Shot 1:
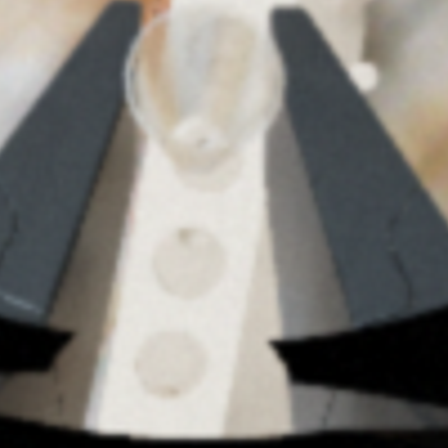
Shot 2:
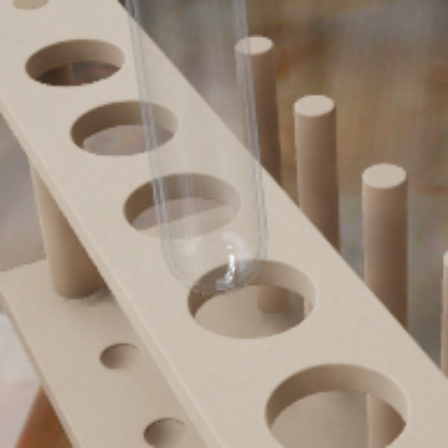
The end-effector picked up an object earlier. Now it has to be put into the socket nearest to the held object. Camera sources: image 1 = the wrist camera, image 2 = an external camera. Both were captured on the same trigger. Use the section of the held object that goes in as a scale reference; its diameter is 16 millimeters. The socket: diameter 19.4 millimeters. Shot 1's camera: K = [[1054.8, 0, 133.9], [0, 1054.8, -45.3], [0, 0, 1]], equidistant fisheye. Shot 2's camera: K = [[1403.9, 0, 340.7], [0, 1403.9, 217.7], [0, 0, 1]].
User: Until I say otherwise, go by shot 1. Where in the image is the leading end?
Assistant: [196, 145]
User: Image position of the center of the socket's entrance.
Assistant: [209, 159]
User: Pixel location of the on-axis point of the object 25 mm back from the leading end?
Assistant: [197, 141]
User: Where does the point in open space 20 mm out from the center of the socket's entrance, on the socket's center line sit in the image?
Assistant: [209, 161]
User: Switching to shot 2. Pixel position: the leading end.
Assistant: [220, 286]
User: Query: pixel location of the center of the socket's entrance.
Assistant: [252, 296]
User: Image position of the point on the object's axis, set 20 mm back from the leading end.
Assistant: [206, 173]
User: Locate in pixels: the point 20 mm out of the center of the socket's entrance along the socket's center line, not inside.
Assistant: [243, 188]
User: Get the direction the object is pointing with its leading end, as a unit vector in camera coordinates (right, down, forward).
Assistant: [0.05, 0.85, 0.53]
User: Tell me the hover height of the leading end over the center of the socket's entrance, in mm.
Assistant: 1.5 mm
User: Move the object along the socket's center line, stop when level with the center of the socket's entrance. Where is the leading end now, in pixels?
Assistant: [220, 293]
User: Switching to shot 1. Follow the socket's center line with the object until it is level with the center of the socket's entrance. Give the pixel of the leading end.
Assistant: [196, 145]
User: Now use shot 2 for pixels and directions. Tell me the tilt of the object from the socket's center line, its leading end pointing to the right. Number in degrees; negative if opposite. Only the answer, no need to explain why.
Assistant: 1
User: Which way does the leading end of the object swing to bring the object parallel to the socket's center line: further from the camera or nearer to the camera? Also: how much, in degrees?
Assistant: Further, 3 deg
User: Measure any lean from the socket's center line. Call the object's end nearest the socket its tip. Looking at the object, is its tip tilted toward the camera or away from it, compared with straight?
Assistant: toward
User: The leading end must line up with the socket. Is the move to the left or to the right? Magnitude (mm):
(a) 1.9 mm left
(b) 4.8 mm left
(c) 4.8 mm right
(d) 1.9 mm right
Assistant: c
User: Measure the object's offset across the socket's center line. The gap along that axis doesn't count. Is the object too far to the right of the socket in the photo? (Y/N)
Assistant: N
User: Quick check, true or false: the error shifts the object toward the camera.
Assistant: False
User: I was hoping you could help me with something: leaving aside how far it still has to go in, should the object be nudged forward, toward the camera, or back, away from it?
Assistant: forward
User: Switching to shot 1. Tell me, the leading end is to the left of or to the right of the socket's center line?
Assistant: Left
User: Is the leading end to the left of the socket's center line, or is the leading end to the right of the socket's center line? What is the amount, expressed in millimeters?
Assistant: Left, 3.4 mm
